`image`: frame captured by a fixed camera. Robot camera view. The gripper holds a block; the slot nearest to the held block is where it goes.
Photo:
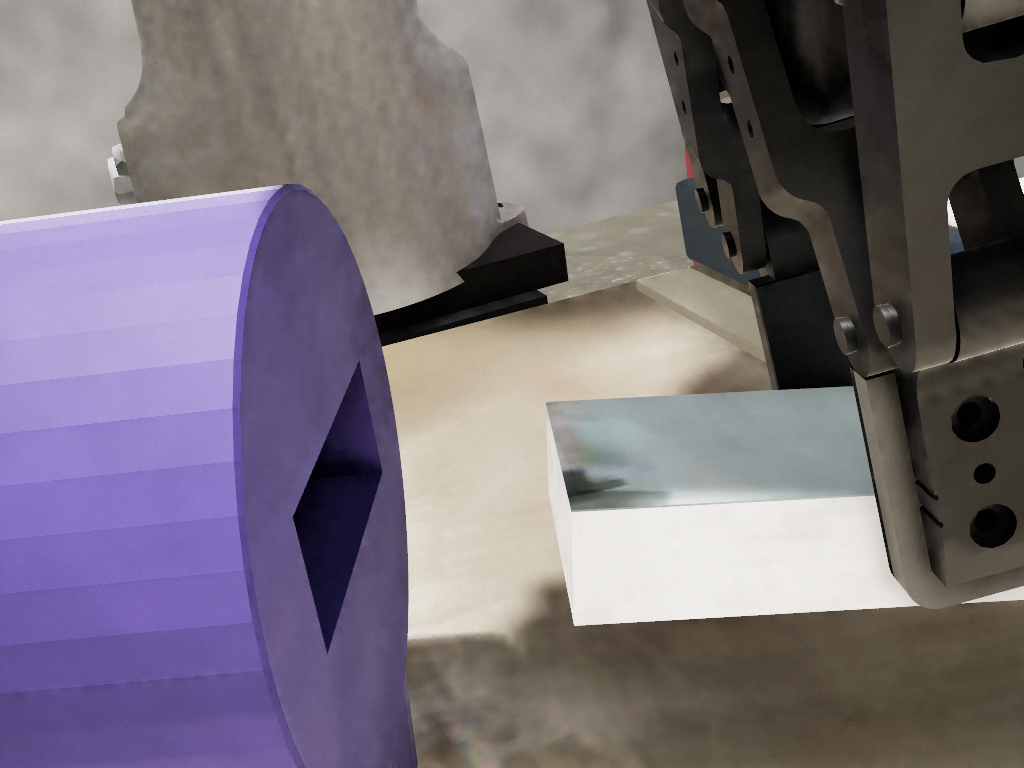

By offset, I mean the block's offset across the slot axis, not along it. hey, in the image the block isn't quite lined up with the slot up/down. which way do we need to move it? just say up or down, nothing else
up
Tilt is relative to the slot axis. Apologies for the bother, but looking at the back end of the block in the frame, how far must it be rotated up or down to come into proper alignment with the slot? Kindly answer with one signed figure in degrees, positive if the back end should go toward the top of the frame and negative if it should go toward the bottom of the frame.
+3°
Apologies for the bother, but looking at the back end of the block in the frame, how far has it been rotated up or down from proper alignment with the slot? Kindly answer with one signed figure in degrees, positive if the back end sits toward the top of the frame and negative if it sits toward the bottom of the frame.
-3°
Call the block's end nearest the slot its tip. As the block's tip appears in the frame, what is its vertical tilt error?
Tip tilted up
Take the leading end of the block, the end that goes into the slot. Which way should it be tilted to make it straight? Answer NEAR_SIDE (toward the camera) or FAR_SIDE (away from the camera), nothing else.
FAR_SIDE
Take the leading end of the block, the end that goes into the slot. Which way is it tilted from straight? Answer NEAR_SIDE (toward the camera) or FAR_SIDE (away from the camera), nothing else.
NEAR_SIDE
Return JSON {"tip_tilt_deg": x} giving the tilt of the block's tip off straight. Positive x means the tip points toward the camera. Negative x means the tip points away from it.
{"tip_tilt_deg": 7}
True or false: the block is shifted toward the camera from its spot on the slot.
False
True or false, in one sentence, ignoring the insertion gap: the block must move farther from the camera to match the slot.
False, it must not move farther from the camera.
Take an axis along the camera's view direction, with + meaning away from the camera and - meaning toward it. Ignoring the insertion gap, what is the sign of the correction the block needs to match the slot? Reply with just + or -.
-
